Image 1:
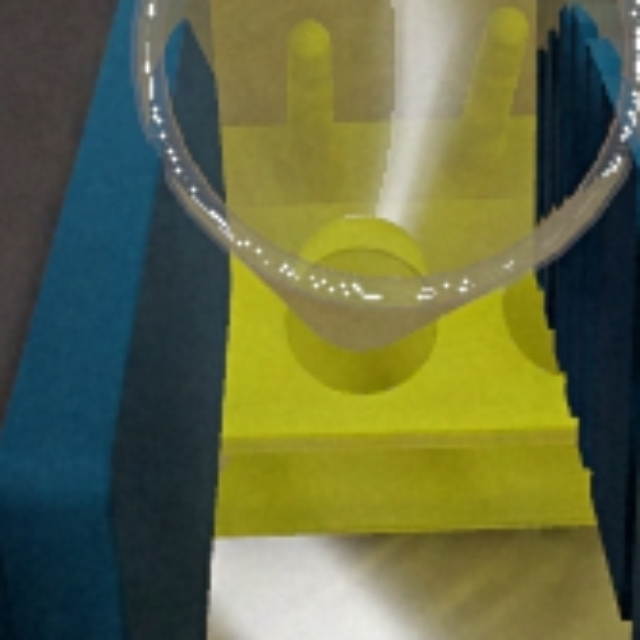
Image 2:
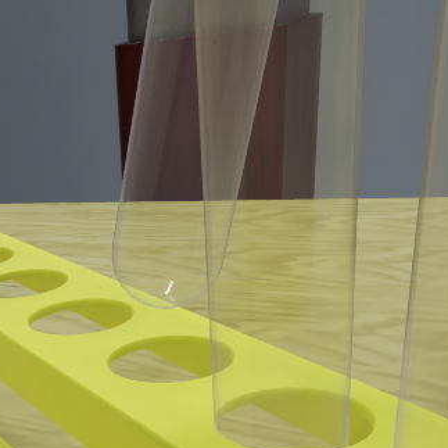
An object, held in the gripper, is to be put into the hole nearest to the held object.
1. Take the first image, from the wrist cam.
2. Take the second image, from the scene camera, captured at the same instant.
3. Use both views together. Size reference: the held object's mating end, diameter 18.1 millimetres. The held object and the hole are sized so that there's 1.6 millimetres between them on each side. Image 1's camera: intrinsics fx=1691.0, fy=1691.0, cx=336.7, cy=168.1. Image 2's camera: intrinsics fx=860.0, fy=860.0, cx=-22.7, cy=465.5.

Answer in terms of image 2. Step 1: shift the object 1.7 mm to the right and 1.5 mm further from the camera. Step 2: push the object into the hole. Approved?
Not yet. Tilt the object's top 12° to the left and 6° nearer to the camera, pivoting on its lower end. Then make that move, and guide it straight in.
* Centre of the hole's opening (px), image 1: (361, 319)
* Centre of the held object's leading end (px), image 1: (360, 285)
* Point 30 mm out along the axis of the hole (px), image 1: (367, 258)
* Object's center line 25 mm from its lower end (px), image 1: (361, 275)
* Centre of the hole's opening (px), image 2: (169, 357)
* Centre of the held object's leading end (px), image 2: (157, 306)
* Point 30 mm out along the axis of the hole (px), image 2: (163, 184)
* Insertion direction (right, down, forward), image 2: [0.14, 0.87, 0.47]
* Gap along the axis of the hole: 10.0 mm
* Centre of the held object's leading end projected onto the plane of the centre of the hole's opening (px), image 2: (159, 361)
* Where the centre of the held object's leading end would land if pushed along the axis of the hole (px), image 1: (358, 305)
